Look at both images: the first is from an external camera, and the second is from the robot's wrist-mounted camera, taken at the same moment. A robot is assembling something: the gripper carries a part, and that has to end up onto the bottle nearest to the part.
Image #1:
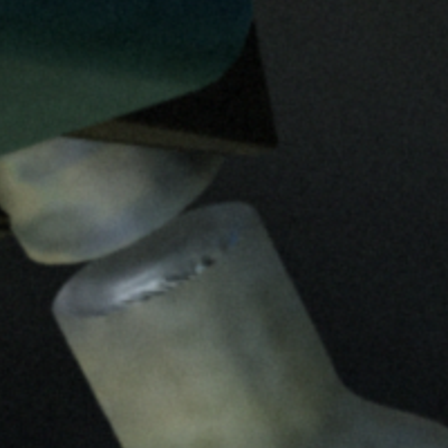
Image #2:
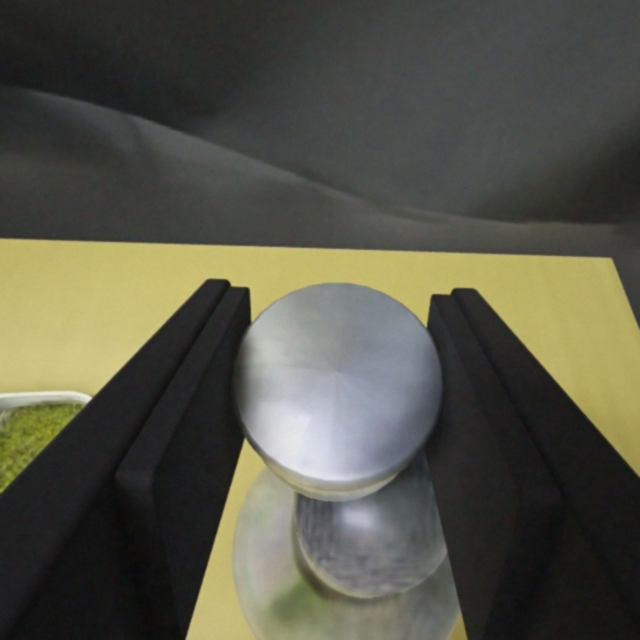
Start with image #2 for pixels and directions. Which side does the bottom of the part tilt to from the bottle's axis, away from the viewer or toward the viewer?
away
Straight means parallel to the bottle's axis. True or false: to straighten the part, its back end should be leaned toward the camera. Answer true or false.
false
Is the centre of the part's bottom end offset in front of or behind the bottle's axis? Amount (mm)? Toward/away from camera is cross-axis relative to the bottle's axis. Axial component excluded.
11.2 mm behind
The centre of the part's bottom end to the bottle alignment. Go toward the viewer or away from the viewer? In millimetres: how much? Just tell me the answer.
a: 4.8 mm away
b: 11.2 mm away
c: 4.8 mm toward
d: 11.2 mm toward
d
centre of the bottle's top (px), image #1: (154, 261)
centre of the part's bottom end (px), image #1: (131, 197)
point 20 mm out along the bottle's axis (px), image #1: (80, 117)
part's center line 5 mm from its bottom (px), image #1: (111, 164)
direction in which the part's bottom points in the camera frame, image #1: [0.49, 0.77, 0.40]
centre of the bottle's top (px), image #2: (374, 500)
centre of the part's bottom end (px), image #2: (334, 413)
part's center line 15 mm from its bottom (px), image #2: (336, 388)
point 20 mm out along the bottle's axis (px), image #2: (391, 470)
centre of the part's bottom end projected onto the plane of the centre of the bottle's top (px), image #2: (333, 421)
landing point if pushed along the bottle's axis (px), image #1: (145, 224)
